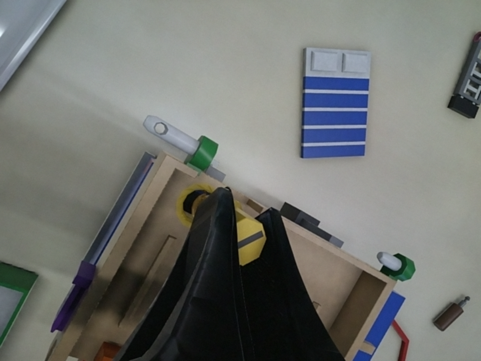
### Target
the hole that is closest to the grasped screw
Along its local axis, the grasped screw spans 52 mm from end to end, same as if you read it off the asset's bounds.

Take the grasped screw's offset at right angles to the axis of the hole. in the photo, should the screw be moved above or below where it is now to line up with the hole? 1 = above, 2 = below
2

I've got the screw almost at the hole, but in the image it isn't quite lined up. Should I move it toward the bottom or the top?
bottom

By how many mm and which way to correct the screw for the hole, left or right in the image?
1.6 mm left

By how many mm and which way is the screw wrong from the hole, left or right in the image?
1.6 mm right

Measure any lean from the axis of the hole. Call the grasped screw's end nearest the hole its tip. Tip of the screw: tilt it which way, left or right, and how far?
5° to the right

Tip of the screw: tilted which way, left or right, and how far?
5° to the left

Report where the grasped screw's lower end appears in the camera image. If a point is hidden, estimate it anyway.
(206,208)

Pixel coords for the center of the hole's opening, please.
(200,206)

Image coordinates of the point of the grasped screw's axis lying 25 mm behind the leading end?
(221,222)

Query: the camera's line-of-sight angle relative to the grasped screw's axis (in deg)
23

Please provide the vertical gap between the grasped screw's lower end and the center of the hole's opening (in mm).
9.9

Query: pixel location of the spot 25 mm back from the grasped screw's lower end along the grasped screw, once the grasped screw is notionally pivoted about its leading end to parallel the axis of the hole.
(217,222)

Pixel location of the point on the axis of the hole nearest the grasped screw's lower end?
(203,211)

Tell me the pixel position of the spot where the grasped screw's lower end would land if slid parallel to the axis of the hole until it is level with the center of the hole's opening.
(202,204)
